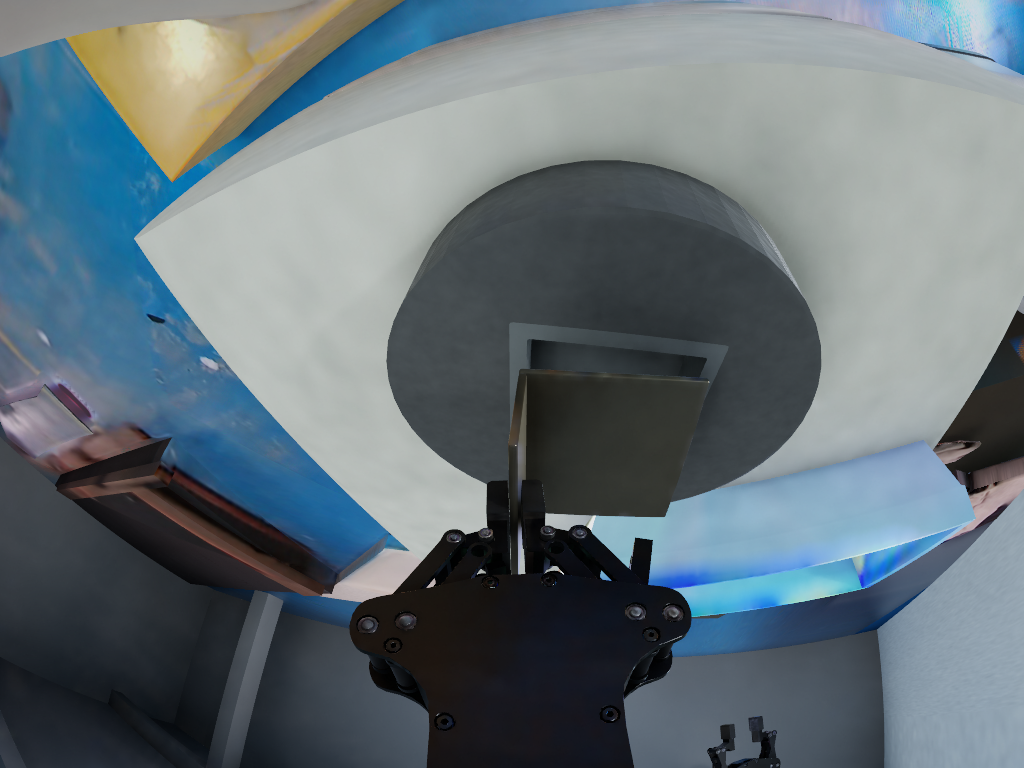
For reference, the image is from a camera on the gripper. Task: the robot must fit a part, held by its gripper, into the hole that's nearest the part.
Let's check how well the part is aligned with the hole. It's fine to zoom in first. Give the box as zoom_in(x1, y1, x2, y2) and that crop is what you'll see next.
zoom_in(470, 200, 860, 590)
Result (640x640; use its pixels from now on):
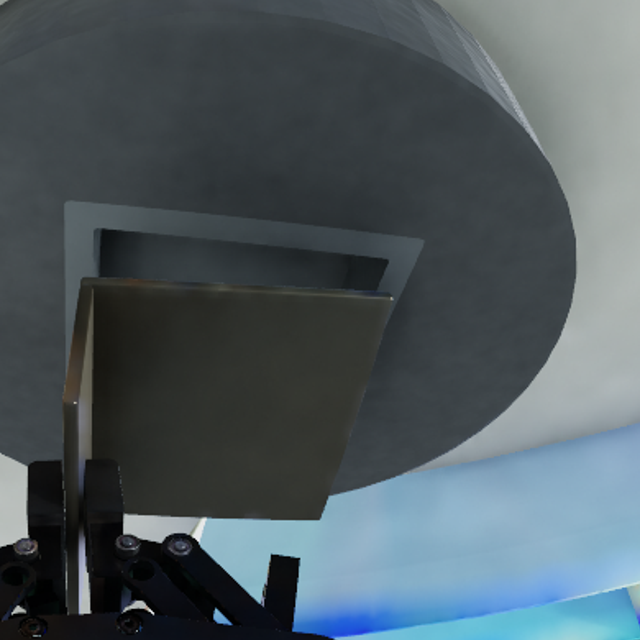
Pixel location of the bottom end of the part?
[220, 413]
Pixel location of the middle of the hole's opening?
[220, 349]
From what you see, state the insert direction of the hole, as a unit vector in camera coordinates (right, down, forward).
[0.13, -0.75, 0.65]
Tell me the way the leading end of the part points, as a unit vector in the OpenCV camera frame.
[0.10, -0.59, 0.80]
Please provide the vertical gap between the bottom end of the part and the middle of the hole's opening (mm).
28 mm
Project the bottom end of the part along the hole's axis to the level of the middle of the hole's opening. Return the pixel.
[221, 328]
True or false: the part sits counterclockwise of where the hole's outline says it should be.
True.
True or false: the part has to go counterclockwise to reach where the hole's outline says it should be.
False.
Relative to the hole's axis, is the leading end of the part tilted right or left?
left
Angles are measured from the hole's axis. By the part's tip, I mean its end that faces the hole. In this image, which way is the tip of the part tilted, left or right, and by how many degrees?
Left, 4 degrees
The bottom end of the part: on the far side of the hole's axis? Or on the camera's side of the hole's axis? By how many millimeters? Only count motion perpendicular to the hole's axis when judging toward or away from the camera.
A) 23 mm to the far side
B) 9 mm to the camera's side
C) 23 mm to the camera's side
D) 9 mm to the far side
B
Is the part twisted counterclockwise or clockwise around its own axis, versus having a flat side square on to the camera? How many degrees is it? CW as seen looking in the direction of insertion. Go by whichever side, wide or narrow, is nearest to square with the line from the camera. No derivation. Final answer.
clockwise, 10°
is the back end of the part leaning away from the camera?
no
